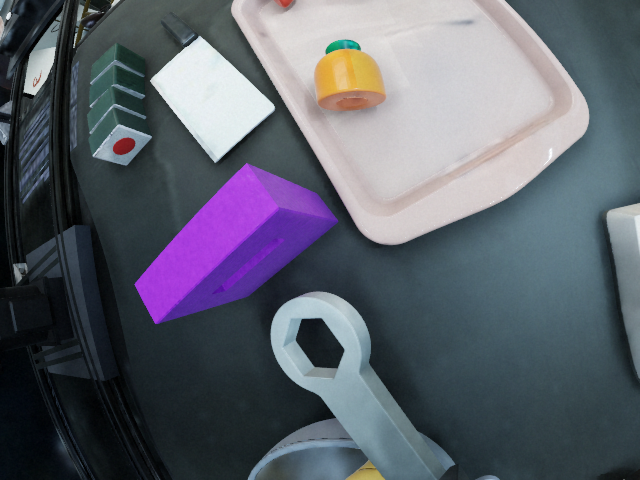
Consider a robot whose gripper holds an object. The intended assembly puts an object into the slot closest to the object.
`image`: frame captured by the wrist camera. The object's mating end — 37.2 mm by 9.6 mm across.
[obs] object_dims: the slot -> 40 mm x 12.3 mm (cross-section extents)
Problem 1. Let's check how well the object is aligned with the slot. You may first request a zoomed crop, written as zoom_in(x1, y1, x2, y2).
zoom_in(110, 100, 490, 480)
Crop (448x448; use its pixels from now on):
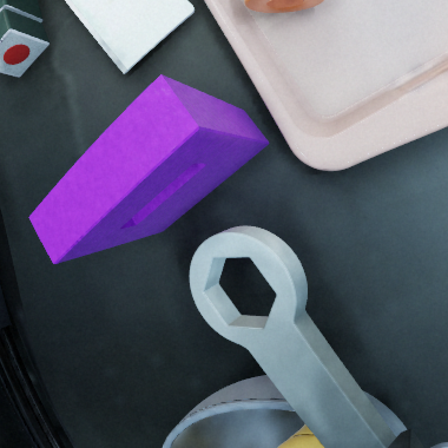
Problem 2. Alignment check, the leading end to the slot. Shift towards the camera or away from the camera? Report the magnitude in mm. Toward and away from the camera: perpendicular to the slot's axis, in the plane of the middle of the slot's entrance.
13.0 mm away
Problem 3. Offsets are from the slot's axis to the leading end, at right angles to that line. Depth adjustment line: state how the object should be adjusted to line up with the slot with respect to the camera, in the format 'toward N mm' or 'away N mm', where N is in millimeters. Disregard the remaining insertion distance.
away 13.0 mm
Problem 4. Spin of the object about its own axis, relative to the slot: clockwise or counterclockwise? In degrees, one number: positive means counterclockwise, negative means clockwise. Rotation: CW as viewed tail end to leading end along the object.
14
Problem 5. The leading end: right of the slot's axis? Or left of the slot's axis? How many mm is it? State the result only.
6.0 mm right
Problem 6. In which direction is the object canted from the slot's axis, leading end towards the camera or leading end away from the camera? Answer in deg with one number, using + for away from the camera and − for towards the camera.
4
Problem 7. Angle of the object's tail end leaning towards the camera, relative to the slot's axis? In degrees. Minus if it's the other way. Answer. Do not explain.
4
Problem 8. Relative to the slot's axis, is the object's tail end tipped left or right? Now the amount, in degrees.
2° left
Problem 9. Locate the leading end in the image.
(211,238)
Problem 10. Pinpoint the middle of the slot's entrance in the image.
(162,197)
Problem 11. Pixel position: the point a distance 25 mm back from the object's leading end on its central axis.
(255,301)
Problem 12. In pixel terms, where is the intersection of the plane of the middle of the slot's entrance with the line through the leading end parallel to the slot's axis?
(171,179)
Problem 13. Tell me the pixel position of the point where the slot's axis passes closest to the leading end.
(199,250)
